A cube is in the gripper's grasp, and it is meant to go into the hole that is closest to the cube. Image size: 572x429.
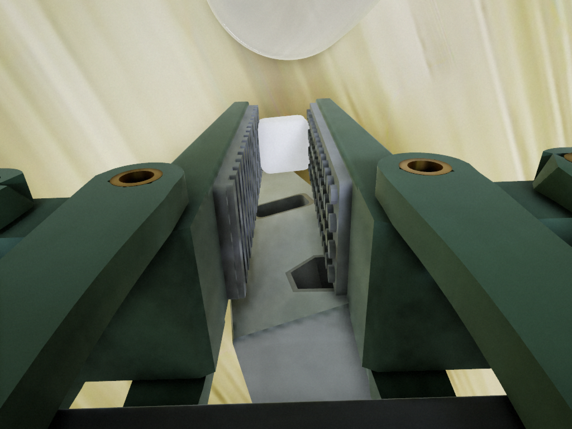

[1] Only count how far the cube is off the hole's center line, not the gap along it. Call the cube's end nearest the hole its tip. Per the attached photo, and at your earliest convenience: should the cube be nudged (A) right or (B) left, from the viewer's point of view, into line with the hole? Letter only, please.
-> B

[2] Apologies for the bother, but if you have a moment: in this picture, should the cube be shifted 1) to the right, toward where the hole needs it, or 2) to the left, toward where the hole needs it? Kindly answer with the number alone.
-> 2

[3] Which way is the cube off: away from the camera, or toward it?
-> toward

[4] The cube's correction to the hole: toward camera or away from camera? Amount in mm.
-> Away from camera, 2.0 mm.

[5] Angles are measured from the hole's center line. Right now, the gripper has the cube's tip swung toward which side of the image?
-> Left

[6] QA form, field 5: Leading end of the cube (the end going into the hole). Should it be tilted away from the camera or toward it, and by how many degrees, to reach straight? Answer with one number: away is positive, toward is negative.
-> -6°

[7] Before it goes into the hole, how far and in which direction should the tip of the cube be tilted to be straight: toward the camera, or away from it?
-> 6° toward the camera

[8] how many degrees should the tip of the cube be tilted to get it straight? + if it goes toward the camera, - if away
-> +6°
